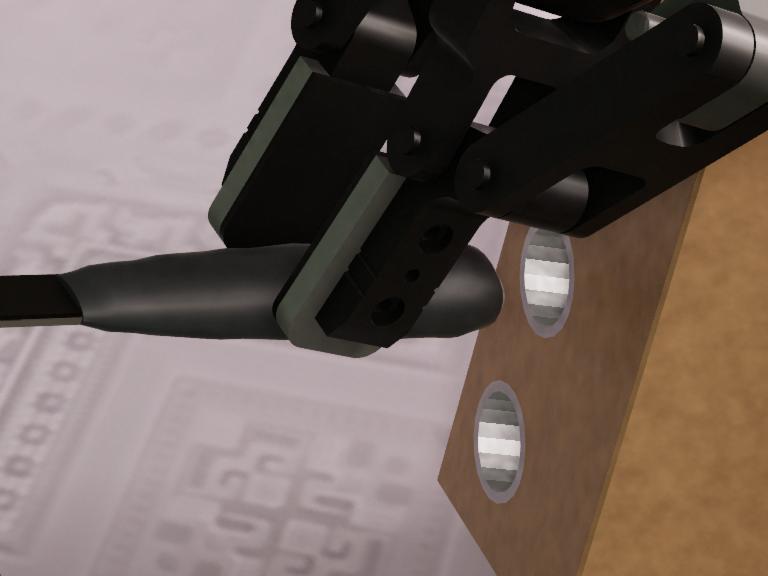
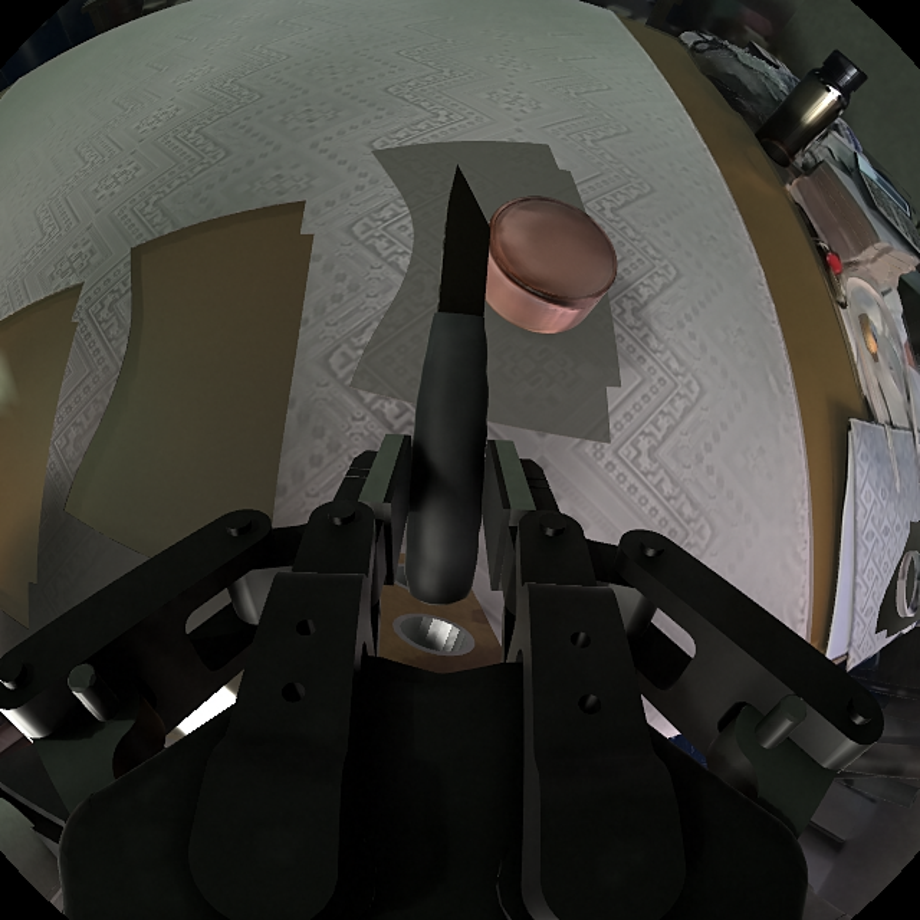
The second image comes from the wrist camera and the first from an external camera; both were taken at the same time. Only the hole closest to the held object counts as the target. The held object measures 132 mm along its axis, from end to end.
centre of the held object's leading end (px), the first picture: [489, 286]
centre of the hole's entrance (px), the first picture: [546, 275]
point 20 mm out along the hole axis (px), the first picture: [447, 263]
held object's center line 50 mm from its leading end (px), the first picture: [251, 291]
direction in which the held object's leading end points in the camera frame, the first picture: [0.86, -0.02, 0.51]
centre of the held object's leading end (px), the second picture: [437, 600]
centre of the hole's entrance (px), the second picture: [434, 633]
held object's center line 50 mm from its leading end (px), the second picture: [451, 444]
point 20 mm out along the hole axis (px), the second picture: [453, 583]
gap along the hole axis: 12 mm
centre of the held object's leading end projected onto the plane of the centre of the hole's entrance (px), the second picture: [427, 627]
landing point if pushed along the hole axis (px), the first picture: [546, 293]
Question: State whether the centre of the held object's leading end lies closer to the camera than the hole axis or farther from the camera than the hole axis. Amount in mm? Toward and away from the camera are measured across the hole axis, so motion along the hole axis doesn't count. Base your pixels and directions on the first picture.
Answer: closer, 1 mm
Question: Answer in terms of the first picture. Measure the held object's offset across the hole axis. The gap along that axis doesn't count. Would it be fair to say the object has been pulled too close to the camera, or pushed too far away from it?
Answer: pulled
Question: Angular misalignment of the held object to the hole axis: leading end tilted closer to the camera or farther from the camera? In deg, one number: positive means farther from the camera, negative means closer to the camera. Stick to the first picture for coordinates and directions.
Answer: 11
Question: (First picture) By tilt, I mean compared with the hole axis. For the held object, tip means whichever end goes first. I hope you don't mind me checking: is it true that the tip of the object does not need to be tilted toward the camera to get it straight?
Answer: No
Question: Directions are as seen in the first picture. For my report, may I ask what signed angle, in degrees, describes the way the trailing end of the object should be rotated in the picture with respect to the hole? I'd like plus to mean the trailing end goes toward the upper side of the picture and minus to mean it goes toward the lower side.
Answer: +7°
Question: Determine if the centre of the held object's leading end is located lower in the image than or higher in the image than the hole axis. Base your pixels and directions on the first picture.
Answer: lower
